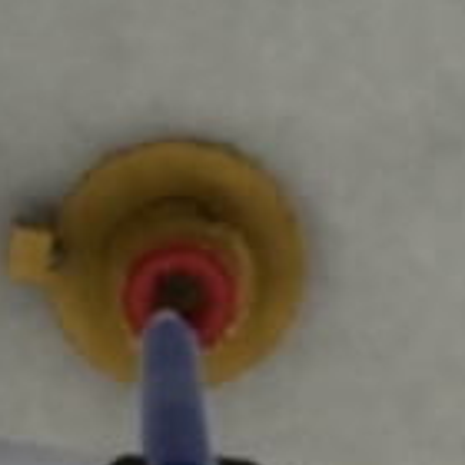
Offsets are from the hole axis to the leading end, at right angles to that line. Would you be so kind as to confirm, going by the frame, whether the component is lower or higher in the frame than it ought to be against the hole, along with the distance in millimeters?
Higher, 5 mm

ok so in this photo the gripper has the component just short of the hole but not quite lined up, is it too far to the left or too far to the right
too far to the left

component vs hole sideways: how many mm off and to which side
3 mm, left
